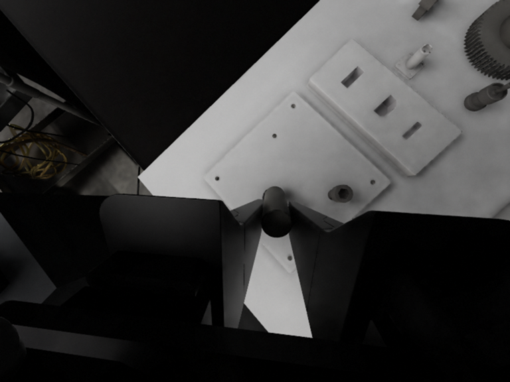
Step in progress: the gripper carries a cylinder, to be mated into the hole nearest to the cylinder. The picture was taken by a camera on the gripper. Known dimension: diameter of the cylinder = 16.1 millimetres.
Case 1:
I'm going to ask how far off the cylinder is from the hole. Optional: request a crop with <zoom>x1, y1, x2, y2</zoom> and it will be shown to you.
<zoom>230, 160, 330, 260</zoom>
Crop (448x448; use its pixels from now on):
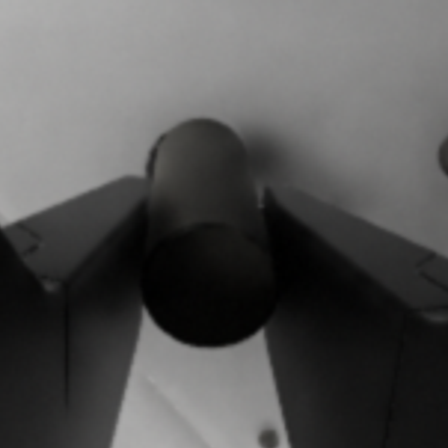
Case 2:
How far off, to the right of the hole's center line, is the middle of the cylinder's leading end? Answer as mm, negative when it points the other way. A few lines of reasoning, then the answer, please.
Bottom at [201, 161], hole at [192, 170]
Gap along the axis ≈ 6.9 mm
Pushed straight in, it lands at [200, 162]
Its miss has a component of 7.7 px right
Scale that way ≈ 5.37 px/mm
Offset = 7.7 / 5.37 = 1.4 mm
Final answer: +1.4
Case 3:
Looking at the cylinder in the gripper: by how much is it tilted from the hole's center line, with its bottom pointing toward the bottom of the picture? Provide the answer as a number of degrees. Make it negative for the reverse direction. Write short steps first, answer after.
Bottom at [201, 161]
30 mm back along its center line: [205, 225]
If it were straight, that would be at [206, 154]
The difference has a component of 71.1 px toward the bottom of the picture
At about 7.19 px/mm, that's 71.1 / 7.19 = 9.9 mm
Its upper end leans asin(9.9 / 30) = 19° that way, so its bottom points toward the top of the picture
Final answer: -19
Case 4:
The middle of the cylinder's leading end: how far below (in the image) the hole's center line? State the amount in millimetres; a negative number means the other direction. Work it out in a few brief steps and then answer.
Bottom at [201, 161], hole at [192, 170]
Gap along the axis ≈ 6.9 mm
Pushed straight in, it lands at [200, 162]
Its miss has a component of 7.8 px toward the top of the picture
Scale that way ≈ 5.34 px/mm
Offset = 7.8 / 5.34 = 1.5 mm
Final answer: -1.5
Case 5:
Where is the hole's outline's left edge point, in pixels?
[146, 170]
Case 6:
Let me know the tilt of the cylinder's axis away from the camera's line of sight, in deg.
18
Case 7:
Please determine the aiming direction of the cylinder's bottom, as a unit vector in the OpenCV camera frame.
[0.09, -0.27, 0.96]
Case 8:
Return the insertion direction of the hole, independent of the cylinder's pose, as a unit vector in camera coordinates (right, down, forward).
[0.09, 0.06, 0.99]
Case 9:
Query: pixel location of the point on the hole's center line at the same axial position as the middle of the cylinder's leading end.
[193, 169]
